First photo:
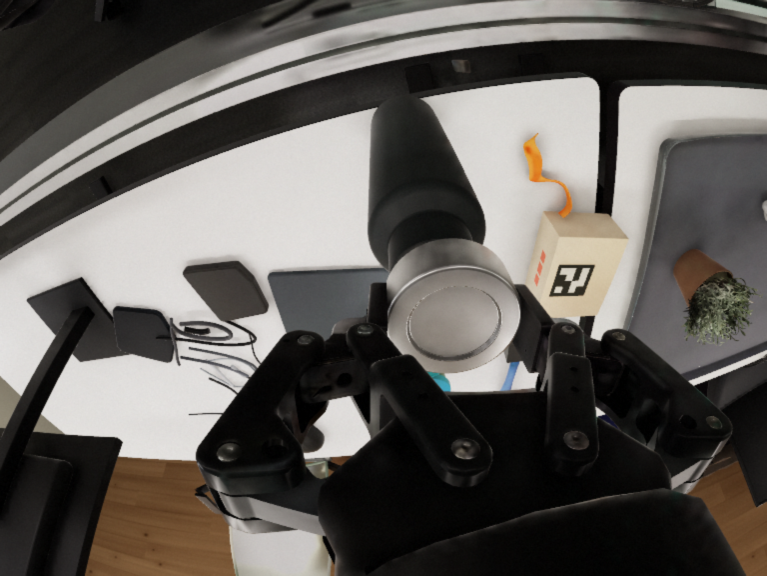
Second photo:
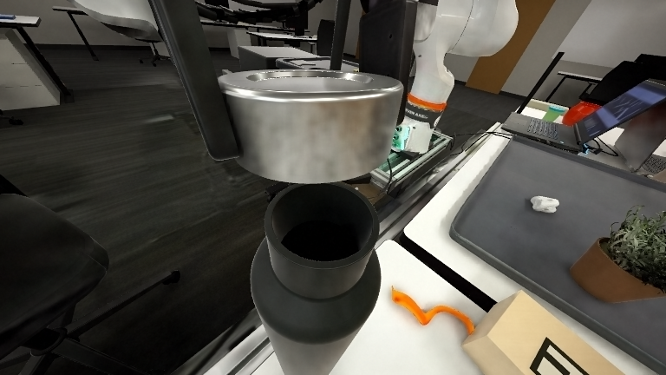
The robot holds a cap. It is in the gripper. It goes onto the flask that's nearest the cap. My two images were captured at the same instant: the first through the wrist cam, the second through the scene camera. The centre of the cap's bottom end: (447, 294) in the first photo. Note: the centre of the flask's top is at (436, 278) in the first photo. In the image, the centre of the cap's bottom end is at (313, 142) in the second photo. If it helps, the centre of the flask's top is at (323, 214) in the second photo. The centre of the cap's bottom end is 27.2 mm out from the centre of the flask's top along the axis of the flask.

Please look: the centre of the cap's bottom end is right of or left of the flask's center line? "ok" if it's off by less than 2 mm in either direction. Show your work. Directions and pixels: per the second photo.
Leading end at (313, 142), flask at (323, 214)
Gap along the axis ≈ 27.2 mm
Pushed straight on, it lands at (311, 195)
Its miss has a component of 13.4 px left
Scale that way ≈ 2.23 px/mm
Offset = 13.4 / 2.23 = 6.0 mm
Answer: Left
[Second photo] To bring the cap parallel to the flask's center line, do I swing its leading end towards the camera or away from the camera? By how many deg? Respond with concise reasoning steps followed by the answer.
If it were straight, the cap would be seen about 62° from end-on
It's seen about 68° from end-on
Its tail end leans 68 - 62 = 6° away from the camera, so its leading end points towards the camera
Answer: Away, 6 degrees
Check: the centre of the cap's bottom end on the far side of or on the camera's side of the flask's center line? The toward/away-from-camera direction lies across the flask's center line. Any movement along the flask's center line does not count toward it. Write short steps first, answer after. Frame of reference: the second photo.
The second photo: leading end at (313, 142), flask at (323, 214)
The first photo: leading end at (447, 294), flask at (436, 278)
Let g be the gap along the axis, d the offset away from the second photo's camera, and s the offset to the right in the second photo
s ≈ -6.0 mm
In the second photo it looks 26.4 mm out along the axis: 0.66 g + 0.75 d + 0.04 s = 26.4
In the first photo it looks 8.0 mm out along the axis: 0.65 g - 0.55 d + 0.53 s = 8.0
Solving: g = 27.1 mm, d = 11.7 mm
Answer: Far side
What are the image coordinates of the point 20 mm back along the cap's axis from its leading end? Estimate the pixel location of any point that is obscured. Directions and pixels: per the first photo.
(454, 323)
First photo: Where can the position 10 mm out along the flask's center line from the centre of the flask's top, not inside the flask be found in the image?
(438, 291)
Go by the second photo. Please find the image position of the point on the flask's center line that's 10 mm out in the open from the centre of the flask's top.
(325, 197)
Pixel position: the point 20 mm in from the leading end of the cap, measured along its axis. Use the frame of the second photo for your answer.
(312, 83)
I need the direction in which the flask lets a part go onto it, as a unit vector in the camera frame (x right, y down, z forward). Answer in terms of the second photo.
[-0.10, 0.76, 0.65]
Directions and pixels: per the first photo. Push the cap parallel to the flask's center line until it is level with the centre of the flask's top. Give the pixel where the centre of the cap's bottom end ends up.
(439, 258)
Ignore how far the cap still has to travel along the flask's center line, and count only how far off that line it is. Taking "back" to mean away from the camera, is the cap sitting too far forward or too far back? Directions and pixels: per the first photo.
too far forward
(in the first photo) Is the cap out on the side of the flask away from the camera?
No
